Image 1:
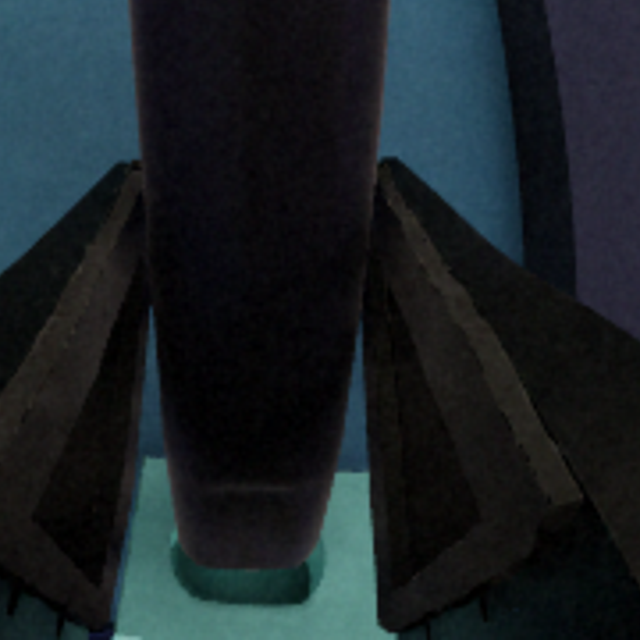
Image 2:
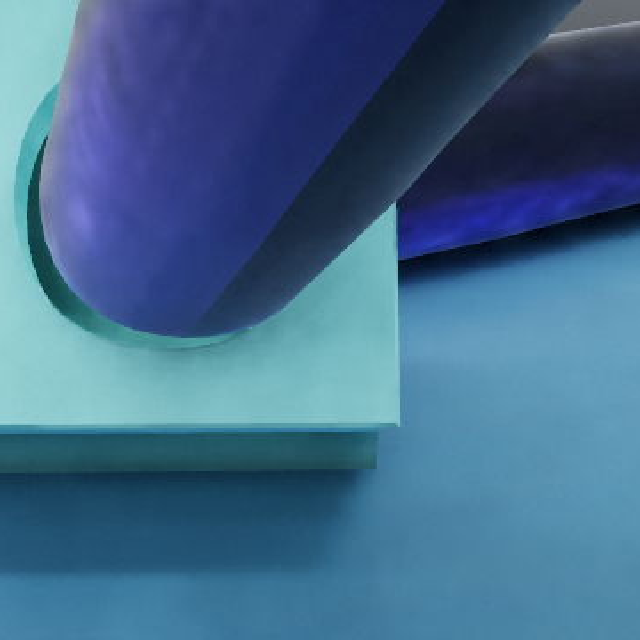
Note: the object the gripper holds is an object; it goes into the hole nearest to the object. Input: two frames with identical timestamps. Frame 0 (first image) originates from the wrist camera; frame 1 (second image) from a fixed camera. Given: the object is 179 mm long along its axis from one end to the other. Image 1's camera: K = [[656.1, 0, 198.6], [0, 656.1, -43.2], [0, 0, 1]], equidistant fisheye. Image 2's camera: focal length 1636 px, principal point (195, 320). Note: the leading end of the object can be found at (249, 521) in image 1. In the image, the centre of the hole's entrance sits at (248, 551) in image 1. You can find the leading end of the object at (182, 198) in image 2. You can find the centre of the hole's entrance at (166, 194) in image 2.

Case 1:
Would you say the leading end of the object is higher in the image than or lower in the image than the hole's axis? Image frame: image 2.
lower
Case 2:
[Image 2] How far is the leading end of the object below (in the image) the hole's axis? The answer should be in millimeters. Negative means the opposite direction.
2.4
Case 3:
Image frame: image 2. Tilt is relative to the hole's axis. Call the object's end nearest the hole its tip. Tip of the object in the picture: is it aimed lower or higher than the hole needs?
lower
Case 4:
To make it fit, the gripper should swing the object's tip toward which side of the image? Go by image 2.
Right
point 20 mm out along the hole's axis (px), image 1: (265, 511)
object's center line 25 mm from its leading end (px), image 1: (251, 471)
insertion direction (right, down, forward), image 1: [-0.13, 0.98, 0.16]
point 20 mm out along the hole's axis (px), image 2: (163, 164)
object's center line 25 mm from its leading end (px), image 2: (220, 131)
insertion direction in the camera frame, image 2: [0.00, 0.09, 1.00]
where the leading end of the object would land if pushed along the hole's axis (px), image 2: (182, 214)
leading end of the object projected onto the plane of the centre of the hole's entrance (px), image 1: (240, 543)
